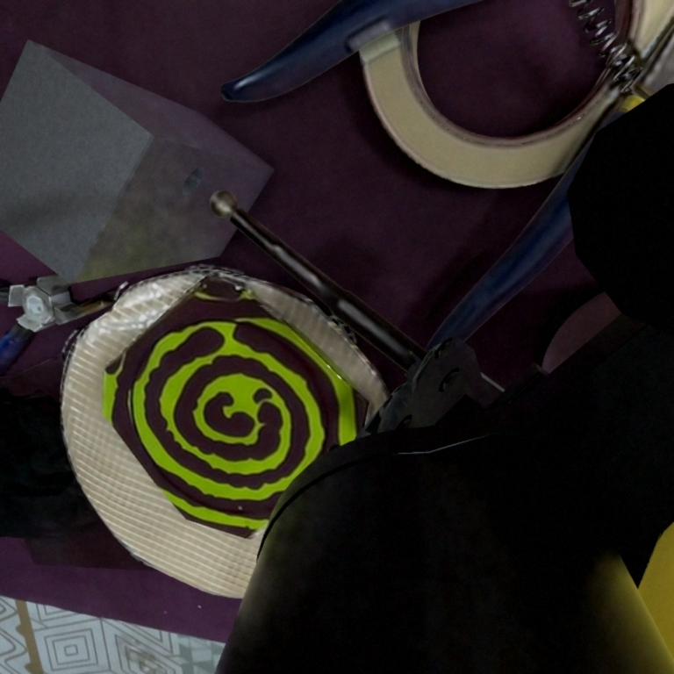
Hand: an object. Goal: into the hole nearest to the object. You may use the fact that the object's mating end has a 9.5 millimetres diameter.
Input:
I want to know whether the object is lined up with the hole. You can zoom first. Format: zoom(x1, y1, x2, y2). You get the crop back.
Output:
zoom(150, 130, 310, 290)
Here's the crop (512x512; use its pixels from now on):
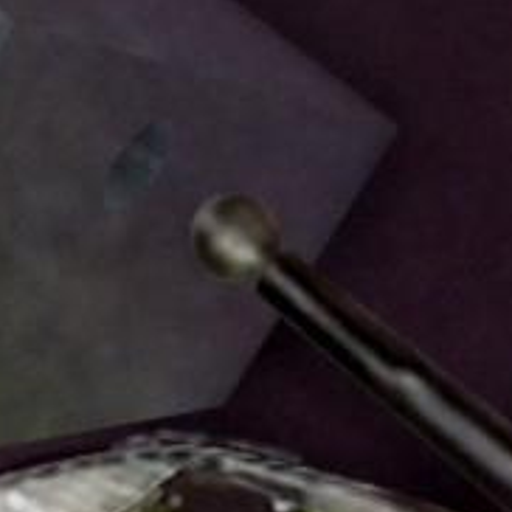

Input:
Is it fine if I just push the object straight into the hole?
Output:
No. Swing the object's back end 5 degrees nearer to the camera, pivoting on its leading end. Move the object 2.9 mm nearer to the camera. Then guide it straight in.

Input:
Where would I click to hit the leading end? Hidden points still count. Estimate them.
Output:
(201, 209)

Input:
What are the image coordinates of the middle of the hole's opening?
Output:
(138, 165)

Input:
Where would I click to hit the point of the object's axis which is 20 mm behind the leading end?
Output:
(346, 326)

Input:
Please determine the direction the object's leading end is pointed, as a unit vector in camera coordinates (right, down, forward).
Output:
[-0.78, -0.62, -0.07]

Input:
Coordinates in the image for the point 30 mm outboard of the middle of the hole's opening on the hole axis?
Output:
(359, 335)

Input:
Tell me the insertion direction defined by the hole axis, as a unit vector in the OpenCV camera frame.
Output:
[-0.79, -0.61, 0.02]

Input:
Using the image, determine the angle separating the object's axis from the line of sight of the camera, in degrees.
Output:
74

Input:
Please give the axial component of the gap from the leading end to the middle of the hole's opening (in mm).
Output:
7.2

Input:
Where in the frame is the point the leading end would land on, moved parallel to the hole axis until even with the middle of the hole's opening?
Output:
(149, 169)

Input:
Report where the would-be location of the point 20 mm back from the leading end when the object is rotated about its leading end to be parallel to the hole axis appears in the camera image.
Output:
(346, 321)
